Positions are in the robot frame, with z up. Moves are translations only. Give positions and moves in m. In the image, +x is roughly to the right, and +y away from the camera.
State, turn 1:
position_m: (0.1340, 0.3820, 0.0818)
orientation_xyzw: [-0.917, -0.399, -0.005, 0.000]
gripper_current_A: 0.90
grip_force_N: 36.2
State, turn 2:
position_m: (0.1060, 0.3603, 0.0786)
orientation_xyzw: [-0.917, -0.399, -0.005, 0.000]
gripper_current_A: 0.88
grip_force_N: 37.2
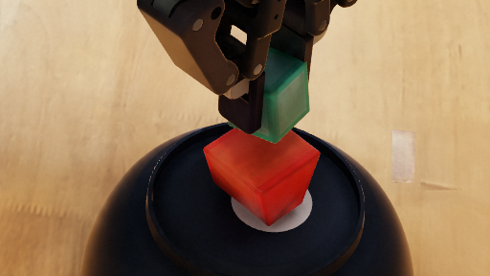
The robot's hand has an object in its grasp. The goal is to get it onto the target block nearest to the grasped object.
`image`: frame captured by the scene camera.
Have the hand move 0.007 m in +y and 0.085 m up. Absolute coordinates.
(0.1060, 0.3673, 0.1636)
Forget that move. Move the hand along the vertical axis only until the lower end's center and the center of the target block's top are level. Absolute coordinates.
(0.1060, 0.3603, 0.0641)
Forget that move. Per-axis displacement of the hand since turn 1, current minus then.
(-0.0280, -0.0217, -0.0032)
